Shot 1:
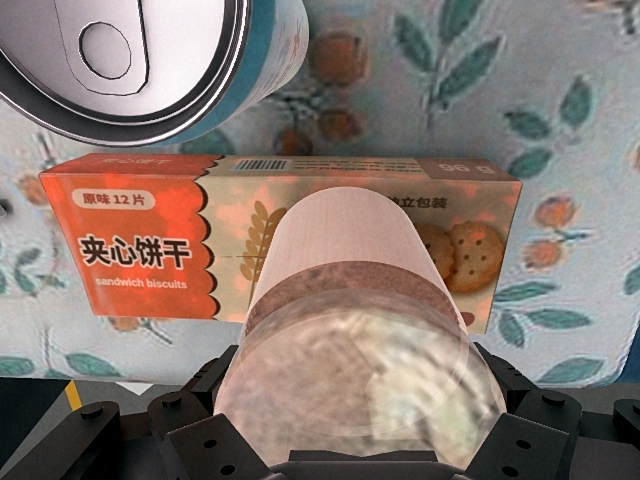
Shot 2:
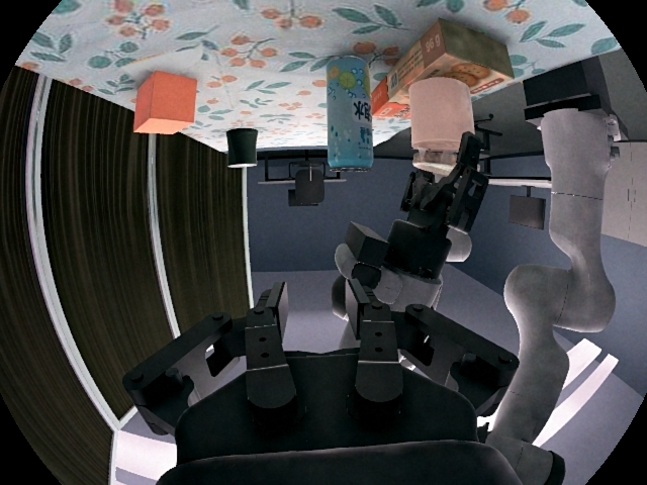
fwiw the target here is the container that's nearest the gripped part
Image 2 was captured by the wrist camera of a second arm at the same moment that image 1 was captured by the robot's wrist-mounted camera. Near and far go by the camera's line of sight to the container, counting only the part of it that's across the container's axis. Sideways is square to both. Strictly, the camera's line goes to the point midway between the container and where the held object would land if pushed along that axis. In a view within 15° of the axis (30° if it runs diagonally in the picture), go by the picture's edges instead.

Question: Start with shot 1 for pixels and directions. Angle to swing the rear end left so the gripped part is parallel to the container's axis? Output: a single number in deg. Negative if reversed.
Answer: 0
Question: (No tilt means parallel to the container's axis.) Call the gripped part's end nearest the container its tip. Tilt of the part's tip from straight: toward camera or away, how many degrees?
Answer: Away, 9°
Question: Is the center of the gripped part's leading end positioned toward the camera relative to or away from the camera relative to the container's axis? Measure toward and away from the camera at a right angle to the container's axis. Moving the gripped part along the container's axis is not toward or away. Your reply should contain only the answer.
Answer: Away
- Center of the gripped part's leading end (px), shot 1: [355, 409]
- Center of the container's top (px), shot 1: [352, 355]
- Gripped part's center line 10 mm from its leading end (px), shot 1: [357, 435]
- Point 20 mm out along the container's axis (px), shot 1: [355, 403]
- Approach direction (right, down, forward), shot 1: [0.02, -0.44, 0.90]
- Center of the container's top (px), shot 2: [443, 145]
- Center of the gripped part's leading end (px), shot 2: [446, 160]
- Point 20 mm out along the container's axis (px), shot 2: [444, 161]
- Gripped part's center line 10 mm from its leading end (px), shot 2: [446, 169]
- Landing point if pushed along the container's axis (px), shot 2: [446, 145]
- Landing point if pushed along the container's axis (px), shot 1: [352, 364]
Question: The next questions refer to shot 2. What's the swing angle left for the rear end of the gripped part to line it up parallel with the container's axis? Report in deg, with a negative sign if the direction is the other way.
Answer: -8
